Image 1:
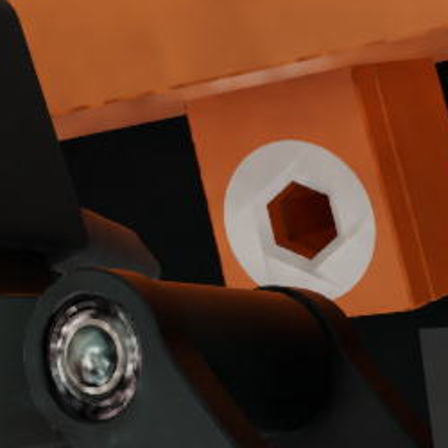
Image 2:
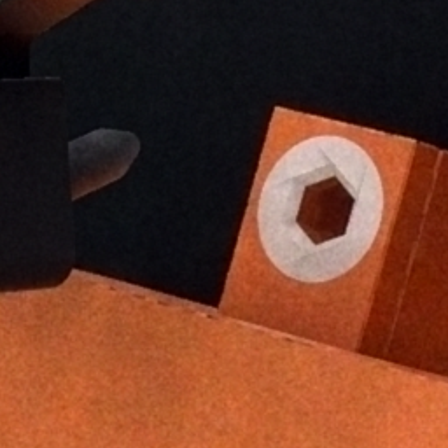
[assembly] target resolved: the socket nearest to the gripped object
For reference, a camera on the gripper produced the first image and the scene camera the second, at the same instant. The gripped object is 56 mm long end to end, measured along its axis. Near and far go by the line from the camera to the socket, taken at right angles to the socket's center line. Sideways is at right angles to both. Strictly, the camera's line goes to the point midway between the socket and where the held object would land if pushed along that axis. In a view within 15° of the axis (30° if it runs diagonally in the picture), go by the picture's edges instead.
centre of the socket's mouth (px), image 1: (297, 221)
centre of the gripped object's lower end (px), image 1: (150, 275)
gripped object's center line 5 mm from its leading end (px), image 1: (108, 256)
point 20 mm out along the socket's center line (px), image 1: (194, 250)
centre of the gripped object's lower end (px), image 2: (131, 143)
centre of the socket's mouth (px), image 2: (319, 208)
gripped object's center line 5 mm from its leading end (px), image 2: (101, 157)
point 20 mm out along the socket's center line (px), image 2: (207, 173)
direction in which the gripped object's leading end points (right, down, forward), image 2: [0.59, -0.31, 0.74]
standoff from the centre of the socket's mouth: 31 mm
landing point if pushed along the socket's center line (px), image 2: (308, 198)
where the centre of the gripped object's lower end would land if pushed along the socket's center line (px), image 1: (316, 226)
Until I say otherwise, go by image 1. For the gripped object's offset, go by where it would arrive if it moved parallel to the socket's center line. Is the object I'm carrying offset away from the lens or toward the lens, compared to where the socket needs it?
It's offset toward the lens.
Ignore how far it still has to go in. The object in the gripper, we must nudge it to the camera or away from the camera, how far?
Away from the camera, 2 mm.
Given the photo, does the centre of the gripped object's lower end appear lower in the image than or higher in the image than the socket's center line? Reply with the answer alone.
lower
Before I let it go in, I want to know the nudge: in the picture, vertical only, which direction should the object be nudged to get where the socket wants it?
Up
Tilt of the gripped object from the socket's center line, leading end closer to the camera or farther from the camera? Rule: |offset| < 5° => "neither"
neither
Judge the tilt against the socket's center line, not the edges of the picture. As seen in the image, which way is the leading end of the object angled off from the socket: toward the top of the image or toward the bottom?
bottom
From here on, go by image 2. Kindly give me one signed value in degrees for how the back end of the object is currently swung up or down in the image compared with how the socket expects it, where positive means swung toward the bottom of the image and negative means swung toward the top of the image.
+24°
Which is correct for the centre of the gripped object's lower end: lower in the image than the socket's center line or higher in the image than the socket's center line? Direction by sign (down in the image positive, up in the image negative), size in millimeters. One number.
-1
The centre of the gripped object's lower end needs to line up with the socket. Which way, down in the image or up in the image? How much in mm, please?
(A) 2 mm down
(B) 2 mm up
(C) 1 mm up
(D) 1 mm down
D
